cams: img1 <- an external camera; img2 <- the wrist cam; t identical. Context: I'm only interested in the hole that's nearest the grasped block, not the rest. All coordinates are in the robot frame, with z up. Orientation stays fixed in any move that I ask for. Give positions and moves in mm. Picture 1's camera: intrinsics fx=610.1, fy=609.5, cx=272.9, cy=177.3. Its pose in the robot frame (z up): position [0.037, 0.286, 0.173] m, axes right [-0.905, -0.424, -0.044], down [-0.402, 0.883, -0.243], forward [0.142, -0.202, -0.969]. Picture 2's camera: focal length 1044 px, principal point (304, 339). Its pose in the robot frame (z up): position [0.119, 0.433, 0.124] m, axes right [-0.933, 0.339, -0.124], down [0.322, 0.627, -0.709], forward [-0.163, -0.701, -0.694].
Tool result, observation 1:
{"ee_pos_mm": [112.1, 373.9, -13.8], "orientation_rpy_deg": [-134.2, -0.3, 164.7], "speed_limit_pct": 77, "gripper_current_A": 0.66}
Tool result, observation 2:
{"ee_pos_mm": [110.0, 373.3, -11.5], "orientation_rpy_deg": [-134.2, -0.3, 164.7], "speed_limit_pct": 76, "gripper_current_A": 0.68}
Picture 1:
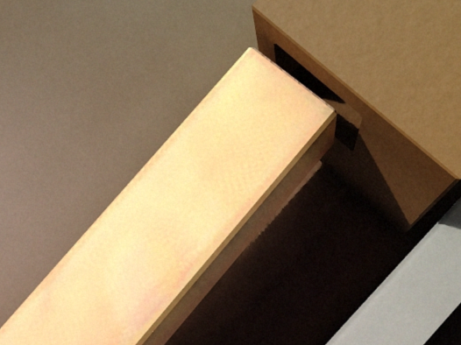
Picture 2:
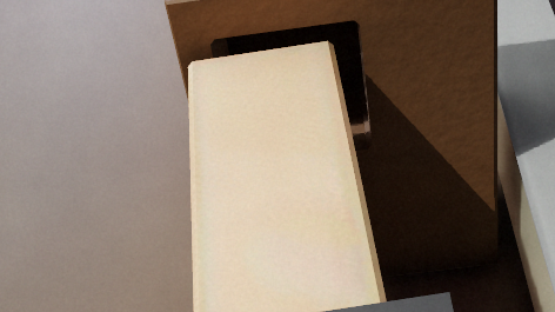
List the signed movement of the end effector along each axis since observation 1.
[-2.1, -0.6, 2.3]

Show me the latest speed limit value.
76%

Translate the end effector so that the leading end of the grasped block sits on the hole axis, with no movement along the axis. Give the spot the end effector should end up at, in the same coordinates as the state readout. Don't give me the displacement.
[104.1, 375.2, -9.9]
